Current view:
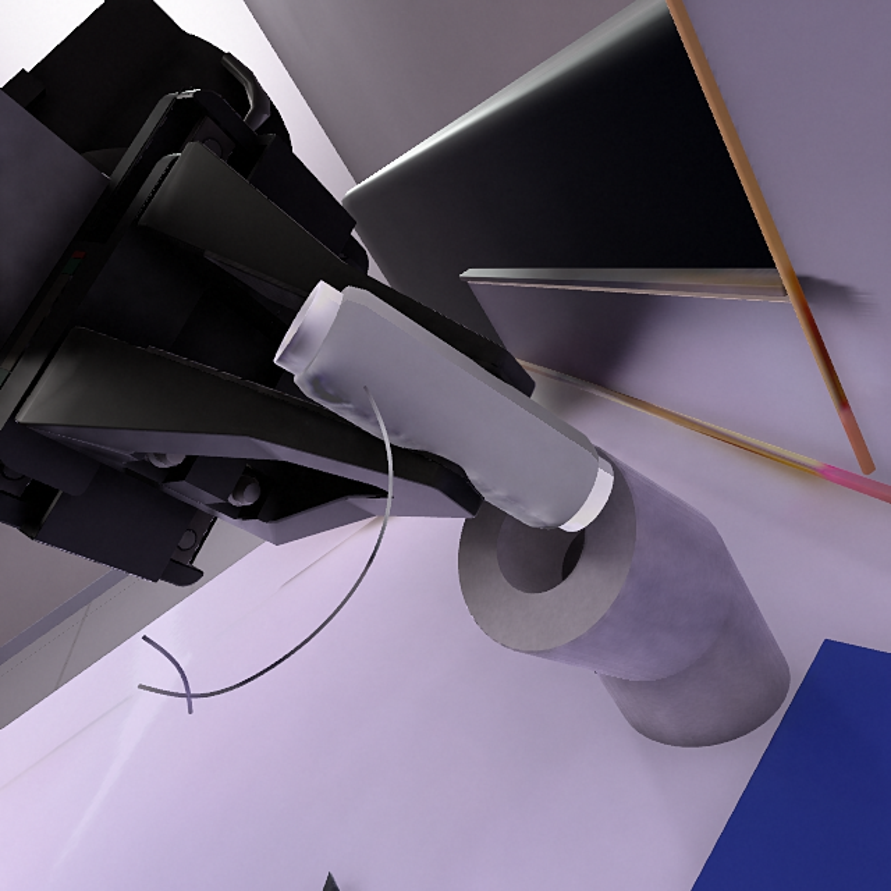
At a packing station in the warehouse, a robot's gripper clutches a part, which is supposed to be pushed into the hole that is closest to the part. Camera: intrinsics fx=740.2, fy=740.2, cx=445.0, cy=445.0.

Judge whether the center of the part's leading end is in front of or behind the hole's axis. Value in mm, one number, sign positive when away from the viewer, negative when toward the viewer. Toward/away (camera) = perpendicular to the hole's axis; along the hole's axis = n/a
-8
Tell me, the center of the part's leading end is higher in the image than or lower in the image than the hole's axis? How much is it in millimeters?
11 mm higher
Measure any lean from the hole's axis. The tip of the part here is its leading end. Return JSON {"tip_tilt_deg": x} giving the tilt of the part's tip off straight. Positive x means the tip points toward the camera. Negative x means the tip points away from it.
{"tip_tilt_deg": 21.5}
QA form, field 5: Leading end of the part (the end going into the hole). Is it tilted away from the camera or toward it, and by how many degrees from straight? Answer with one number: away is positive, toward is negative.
-21.5°
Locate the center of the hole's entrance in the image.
(538, 540)
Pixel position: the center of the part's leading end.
(585, 495)
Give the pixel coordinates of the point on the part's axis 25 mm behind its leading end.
(472, 426)
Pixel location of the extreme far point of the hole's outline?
(503, 521)
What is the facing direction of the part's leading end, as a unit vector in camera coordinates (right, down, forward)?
[0.81, 0.48, 0.33]
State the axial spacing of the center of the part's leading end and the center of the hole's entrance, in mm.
3
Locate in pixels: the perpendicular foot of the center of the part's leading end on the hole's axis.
(529, 535)
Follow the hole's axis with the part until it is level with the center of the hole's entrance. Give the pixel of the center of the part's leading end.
(594, 500)
